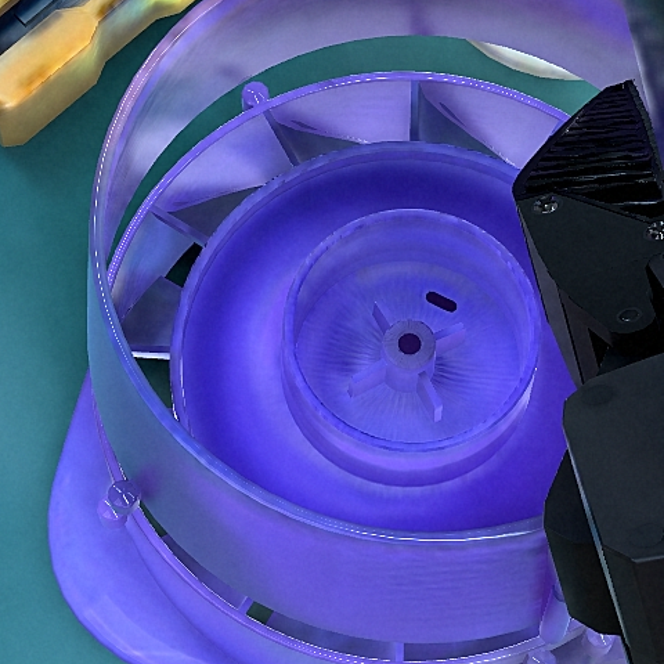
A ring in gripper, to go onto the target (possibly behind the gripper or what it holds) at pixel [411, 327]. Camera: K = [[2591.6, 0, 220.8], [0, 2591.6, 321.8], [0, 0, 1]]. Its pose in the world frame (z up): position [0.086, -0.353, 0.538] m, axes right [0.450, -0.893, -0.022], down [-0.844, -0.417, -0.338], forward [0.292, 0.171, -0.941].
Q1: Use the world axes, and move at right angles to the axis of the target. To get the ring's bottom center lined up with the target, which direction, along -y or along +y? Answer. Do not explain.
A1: +y
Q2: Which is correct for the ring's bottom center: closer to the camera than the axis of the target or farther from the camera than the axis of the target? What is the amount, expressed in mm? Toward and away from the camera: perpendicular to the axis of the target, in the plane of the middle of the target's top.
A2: 0.3 mm farther
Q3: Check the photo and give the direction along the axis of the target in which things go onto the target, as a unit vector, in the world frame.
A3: [0.00, 0.00, -1.00]
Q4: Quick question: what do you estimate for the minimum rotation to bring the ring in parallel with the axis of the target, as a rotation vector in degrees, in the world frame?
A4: [1, -1, 0]
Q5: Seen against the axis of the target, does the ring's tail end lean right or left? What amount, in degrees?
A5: 1° left
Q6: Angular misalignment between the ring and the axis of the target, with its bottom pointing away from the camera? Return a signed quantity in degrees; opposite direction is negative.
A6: -1
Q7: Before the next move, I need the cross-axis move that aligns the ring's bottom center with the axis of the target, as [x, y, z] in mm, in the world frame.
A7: [-0.6, 0.7, 0.0]
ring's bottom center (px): (416, 321)
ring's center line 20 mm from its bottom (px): (421, 281)
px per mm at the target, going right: 5.2
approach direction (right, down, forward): [0.02, 0.34, 0.94]
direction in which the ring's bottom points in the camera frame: [0.03, 0.36, 0.93]
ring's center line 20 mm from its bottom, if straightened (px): (422, 284)
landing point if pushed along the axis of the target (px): (416, 326)
